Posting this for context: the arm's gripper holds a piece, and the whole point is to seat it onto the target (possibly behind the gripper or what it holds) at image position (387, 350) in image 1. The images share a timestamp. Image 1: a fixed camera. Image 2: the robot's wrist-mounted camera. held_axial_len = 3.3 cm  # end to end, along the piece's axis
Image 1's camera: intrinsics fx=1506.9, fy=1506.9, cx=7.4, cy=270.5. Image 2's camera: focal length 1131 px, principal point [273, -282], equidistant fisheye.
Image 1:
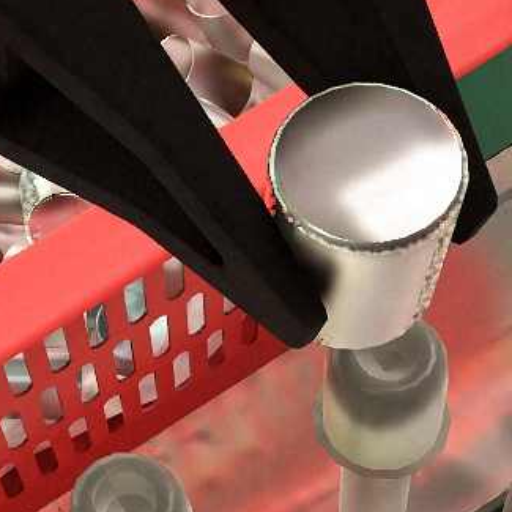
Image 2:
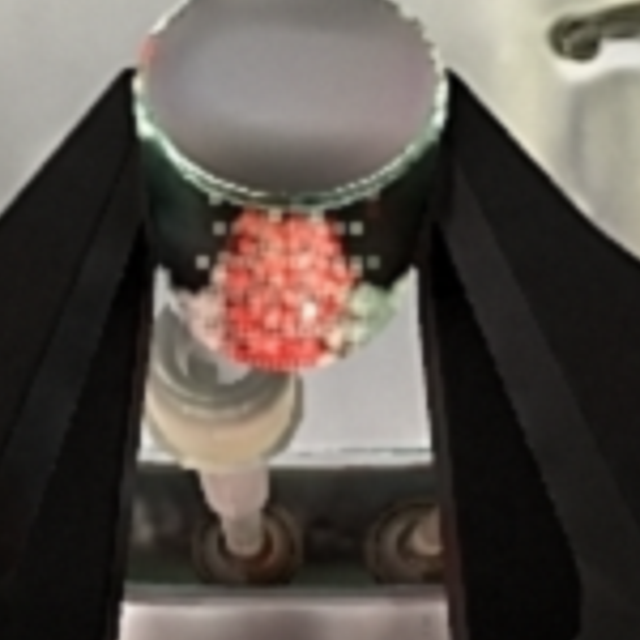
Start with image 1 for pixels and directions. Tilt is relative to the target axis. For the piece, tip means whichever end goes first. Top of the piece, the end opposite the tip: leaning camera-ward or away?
Camera-ward
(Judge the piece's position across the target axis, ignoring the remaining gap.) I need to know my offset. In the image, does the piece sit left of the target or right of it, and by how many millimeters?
Left of it, 6.6 mm
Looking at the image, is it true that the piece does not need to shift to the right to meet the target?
No
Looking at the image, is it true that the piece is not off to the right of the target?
Yes
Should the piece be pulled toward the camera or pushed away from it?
pushed
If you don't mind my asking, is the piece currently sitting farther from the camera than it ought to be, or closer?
closer
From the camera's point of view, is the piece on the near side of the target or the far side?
The near side.
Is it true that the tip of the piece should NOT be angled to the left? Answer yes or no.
yes
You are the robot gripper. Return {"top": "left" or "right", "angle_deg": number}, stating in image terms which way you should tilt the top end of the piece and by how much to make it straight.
{"top": "left", "angle_deg": 4}
